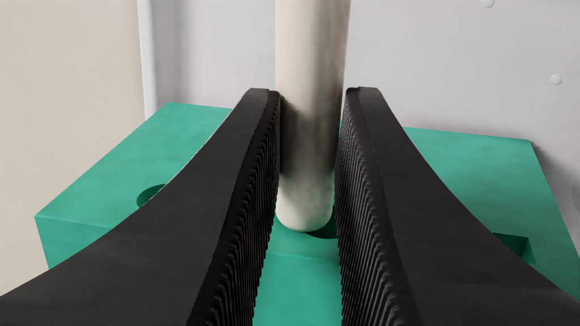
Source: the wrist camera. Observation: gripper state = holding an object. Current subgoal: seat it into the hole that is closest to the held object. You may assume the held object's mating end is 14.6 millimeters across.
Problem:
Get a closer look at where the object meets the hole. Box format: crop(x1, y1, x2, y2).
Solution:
crop(100, 10, 390, 300)
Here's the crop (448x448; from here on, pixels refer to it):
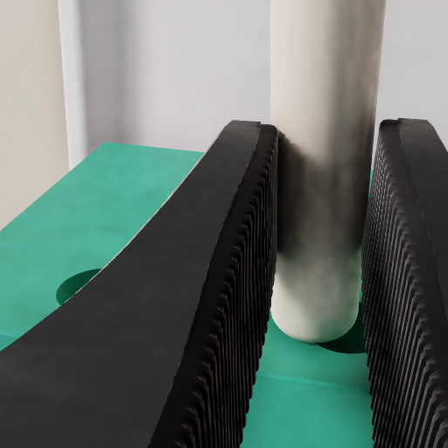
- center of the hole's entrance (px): (348, 325)
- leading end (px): (313, 319)
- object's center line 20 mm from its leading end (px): (318, 222)
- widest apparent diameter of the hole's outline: 91 px
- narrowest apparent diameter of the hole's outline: 52 px
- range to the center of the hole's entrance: 13.3 cm
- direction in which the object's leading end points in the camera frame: [-0.02, 0.80, 0.60]
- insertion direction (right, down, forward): [-0.02, 0.88, 0.48]
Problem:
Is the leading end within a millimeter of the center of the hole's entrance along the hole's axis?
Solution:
yes
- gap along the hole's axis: 1 mm
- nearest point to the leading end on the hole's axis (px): (348, 322)
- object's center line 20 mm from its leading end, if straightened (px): (317, 213)
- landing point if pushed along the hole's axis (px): (313, 322)
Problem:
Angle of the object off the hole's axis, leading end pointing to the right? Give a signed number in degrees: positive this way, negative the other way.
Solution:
-1
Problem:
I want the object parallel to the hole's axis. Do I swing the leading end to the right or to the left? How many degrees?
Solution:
1 deg right
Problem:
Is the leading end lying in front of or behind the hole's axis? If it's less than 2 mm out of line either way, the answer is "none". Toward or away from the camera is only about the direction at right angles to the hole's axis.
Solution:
none
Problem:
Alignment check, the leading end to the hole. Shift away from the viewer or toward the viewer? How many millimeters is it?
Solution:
0 mm
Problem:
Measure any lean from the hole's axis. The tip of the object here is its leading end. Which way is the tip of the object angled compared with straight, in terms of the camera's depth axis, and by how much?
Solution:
Away from the camera, 8°
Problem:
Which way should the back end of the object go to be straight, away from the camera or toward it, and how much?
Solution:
Away from the camera, 8 degrees.
